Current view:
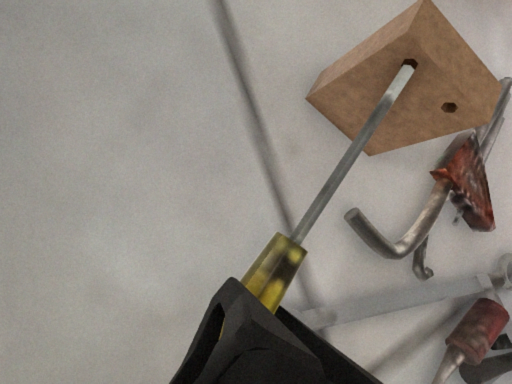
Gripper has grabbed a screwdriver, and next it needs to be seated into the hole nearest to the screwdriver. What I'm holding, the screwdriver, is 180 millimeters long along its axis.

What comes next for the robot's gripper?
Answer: Tilt the screwdriver's rear end 6 degrees right and 10 degrees closer to the camera, pivoting on its leading end. Then slide it straight in.
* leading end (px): (408, 69)
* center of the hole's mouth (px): (409, 64)
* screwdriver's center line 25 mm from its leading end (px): (381, 111)
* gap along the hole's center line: 2.9 mm
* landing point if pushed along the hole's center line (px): (410, 64)
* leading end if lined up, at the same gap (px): (407, 69)
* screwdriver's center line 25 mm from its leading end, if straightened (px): (389, 108)
